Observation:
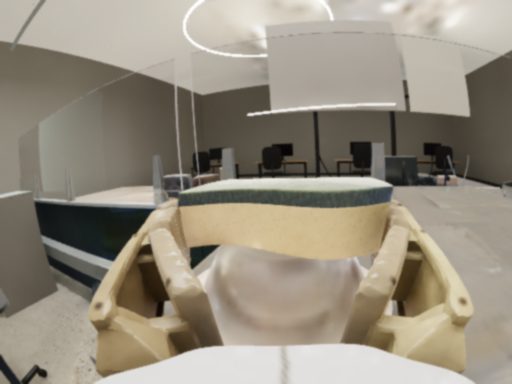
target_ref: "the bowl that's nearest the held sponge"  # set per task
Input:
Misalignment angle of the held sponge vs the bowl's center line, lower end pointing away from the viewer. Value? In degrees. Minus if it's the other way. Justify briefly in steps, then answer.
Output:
If it were straight, the held sponge would be seen about 70° from end-on
It's seen about 73° from end-on
Its tail end leans 73 - 70 = 3° away from the viewer, so its lower end points toward the viewer
So: -3
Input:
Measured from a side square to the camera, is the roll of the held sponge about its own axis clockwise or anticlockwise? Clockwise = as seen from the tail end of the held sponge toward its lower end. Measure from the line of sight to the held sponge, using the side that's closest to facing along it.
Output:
clockwise
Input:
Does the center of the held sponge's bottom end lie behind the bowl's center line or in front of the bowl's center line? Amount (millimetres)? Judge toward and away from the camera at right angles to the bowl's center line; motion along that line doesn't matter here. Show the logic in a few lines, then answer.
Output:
Lower end at (283, 233), bowl at (284, 237)
Gap along the axis ≈ 5.7 mm
Pushed straight on, it lands at (283, 242)
Its miss has a component of 5.0 px toward the viewer
Scale that way ≈ 0.58 px/mm
Offset = 5.0 / 0.58 = 8.6 mm
So: in front, 8.6 mm
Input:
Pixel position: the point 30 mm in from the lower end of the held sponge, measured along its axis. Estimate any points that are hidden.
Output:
(281, 183)
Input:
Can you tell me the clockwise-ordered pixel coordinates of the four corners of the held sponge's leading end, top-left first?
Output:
(174, 247), (235, 216), (364, 219), (378, 263)
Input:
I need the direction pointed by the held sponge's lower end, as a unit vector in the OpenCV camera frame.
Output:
[0.06, 0.99, 0.12]
